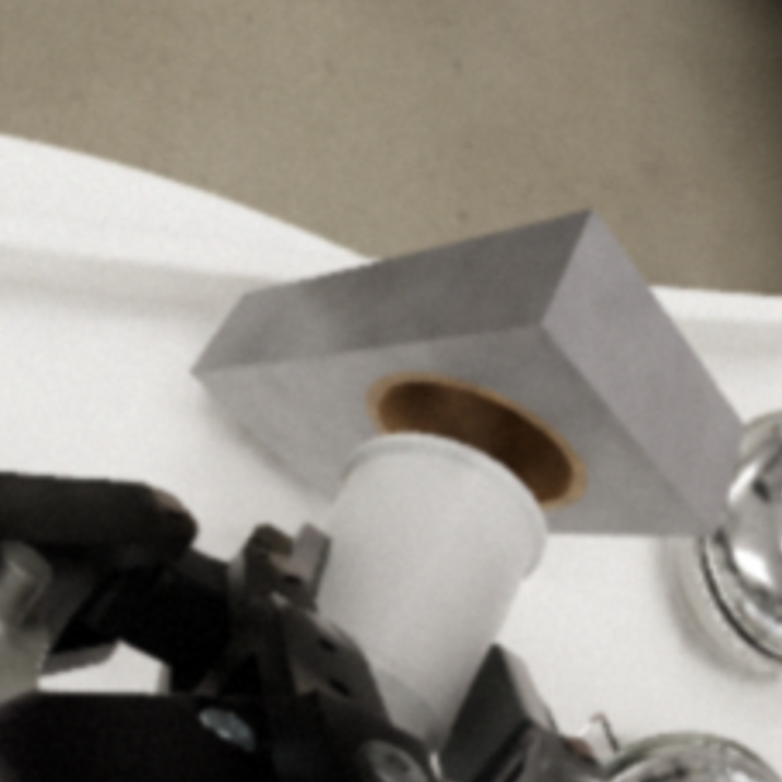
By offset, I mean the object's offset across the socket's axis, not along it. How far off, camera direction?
3 mm too close to the camera.
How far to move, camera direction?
3 mm away from the camera.
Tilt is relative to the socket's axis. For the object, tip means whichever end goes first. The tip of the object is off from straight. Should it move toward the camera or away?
toward
